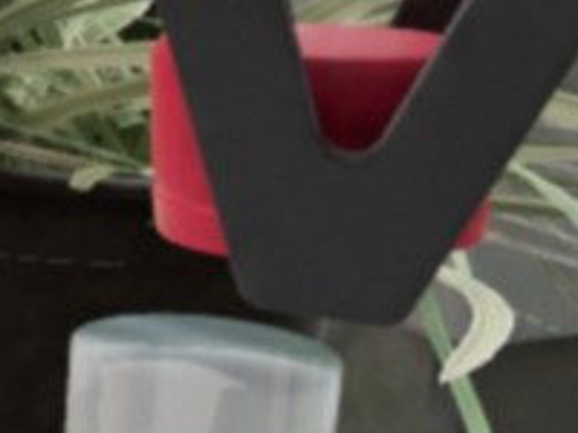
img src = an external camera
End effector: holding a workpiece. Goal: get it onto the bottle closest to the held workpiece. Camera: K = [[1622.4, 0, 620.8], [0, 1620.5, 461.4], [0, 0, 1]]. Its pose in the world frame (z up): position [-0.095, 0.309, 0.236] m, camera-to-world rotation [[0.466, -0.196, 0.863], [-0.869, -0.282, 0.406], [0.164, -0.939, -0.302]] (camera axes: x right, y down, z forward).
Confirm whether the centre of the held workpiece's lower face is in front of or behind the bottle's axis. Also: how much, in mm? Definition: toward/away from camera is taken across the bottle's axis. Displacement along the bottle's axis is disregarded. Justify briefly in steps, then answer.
Lower end at (324, 226), bottle at (210, 349)
Gap along the axis ≈ 11.8 mm
Pushed straight on, it lands at (311, 341)
Its miss has a component of 19.1 px away from the viewer
Scale that way ≈ 2.7 px/mm
Offset = 19.1 / 2.7 = 7.1 mm
Answer: 7.1 mm behind
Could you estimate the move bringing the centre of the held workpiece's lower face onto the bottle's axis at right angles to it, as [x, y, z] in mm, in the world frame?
[-11.5, 3.0, 0.0]
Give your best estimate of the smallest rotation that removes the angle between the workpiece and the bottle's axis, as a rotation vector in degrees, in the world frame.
[5, 5, 0]
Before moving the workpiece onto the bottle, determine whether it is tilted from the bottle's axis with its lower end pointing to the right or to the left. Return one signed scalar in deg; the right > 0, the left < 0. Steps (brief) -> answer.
Lower end at (324, 226)
10 mm back along its center line: (323, 123)
If it were straight, that would be at (335, 124)
The difference has a component of 12.5 px to the left
At about 10.62 px/mm, that's 12.5 / 10.62 = 1.2 mm
Its back end leans asin(1.2 / 10) = 7° that way, so its lower end points to the right
Answer: 7
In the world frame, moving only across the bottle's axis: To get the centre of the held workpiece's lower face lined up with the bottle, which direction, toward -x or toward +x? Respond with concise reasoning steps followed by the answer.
Move to the right ≈ -9.5 mm, along [0.62, -0.78, 0.00]
Move away from the viewer ≈ -7.1 mm, along [0.78, 0.62, 0.00]
x: -9.5 × 0.62 + -7.1 × 0.78 = -11.4 mm
Answer: -x
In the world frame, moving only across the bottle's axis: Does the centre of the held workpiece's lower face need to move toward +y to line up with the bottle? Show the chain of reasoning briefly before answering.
Move to the right ≈ -9.5 mm, along [0.62, -0.78, 0.00]
Move away from the viewer ≈ -7.1 mm, along [0.78, 0.62, 0.00]
y: -9.5 × -0.78 + -7.1 × 0.62 = 3.0 mm
Answer: Yes
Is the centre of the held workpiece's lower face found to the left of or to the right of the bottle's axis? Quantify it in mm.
9.5 mm right
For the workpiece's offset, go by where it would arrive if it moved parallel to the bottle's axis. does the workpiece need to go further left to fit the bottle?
yes
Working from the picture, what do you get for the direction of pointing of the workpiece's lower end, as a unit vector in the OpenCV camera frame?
[-0.05, 0.94, 0.34]
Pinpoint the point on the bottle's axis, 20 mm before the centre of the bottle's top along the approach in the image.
(229, 139)
